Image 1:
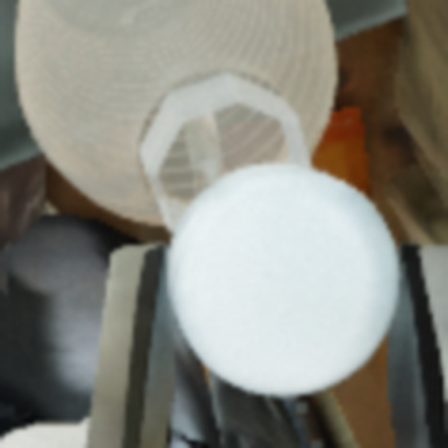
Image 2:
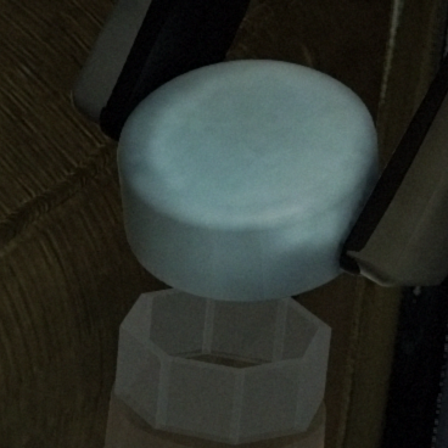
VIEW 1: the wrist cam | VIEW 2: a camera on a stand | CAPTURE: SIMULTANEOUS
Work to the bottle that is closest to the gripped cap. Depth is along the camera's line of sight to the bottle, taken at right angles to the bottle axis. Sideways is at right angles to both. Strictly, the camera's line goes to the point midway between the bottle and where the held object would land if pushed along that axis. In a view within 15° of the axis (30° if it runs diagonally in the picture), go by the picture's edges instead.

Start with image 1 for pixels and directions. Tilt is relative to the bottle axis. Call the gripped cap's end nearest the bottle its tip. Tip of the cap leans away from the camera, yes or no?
Yes
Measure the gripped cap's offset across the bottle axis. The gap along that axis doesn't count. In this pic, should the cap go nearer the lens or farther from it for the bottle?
Nearer
